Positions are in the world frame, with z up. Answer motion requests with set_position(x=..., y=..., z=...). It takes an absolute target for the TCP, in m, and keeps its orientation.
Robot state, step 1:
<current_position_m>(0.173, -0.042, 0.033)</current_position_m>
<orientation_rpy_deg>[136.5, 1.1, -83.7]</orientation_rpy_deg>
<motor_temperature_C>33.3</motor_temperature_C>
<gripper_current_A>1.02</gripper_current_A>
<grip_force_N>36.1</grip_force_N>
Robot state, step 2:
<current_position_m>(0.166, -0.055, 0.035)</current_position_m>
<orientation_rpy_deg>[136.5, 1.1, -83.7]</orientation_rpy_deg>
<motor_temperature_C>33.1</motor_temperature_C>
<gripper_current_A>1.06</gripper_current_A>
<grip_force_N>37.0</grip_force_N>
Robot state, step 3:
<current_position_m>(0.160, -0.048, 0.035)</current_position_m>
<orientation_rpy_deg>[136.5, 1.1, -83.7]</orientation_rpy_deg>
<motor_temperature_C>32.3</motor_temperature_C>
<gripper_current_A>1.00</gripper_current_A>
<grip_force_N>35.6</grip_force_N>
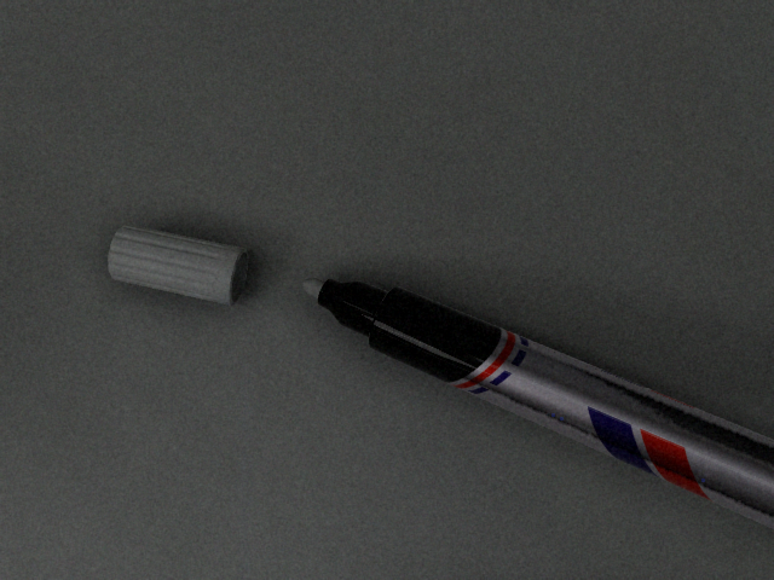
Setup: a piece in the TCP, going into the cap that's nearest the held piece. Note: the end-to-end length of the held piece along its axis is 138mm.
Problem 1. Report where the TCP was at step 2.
(0.166, -0.055, 0.035)

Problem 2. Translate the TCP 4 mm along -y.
set_position(x=0.160, y=-0.052, z=0.035)
